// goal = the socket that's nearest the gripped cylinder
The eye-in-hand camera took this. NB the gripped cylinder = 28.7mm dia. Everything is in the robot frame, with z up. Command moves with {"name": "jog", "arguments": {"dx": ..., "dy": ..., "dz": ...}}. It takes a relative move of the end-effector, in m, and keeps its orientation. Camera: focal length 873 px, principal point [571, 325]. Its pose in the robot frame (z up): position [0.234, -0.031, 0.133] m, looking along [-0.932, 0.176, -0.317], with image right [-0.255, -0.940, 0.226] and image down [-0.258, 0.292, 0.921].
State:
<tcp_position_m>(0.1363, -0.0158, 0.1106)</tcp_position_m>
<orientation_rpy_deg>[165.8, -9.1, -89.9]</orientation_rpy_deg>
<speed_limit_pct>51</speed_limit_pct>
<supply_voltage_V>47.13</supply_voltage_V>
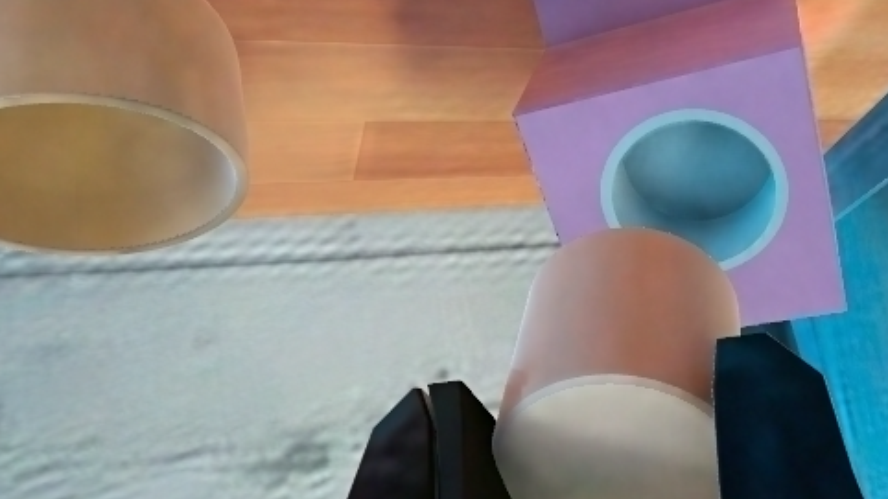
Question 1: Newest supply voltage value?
47.13 V
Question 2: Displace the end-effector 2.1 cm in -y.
{"name": "jog", "arguments": {"dx": 0.0000, "dy": -0.0210, "dz": 0.0000}}
